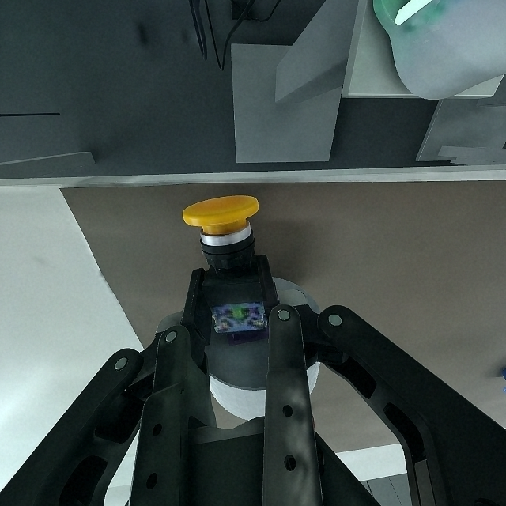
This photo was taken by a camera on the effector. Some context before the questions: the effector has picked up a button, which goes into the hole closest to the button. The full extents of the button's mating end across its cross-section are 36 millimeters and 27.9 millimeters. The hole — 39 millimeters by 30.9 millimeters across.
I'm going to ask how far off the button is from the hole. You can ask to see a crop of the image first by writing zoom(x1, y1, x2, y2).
zoom(100, 150, 370, 420)
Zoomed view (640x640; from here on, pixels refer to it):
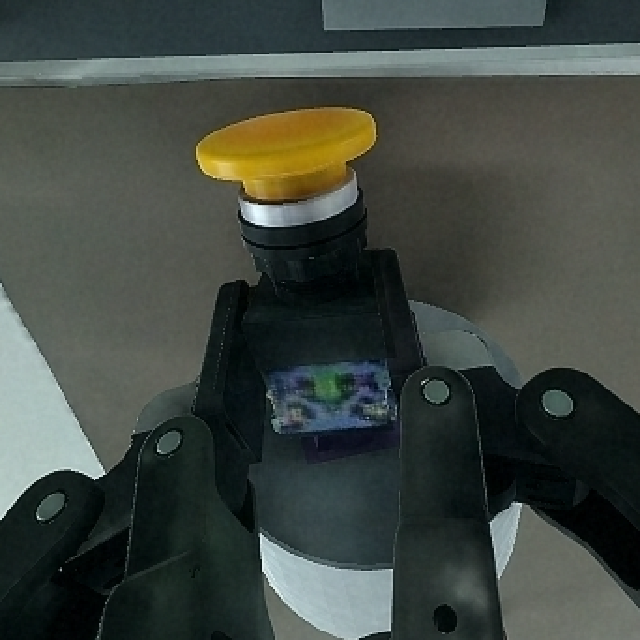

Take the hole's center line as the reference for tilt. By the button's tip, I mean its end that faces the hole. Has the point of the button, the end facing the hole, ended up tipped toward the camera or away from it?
Toward the camera

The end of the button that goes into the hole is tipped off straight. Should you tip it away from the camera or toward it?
away

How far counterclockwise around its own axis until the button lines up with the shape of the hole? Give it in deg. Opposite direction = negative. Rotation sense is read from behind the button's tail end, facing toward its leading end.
+10

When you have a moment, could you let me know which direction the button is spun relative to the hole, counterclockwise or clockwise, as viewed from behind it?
Clockwise

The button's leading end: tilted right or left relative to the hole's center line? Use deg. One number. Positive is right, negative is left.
+2

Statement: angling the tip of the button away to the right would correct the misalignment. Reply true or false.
false

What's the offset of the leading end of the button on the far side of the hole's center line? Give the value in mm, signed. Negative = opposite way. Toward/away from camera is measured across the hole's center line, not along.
-4

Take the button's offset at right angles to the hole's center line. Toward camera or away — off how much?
4 mm toward the camera.

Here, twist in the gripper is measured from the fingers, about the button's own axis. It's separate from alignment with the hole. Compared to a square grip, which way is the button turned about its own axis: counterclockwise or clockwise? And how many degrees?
4 degrees clockwise
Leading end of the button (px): [340, 395]
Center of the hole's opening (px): [371, 395]
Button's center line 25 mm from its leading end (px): [326, 325]
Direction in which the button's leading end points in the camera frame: [0.13, 0.88, 0.46]
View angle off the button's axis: 45 degrees
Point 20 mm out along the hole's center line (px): [365, 347]
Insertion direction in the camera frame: [0.09, 0.84, 0.54]
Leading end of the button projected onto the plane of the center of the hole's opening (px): [343, 410]
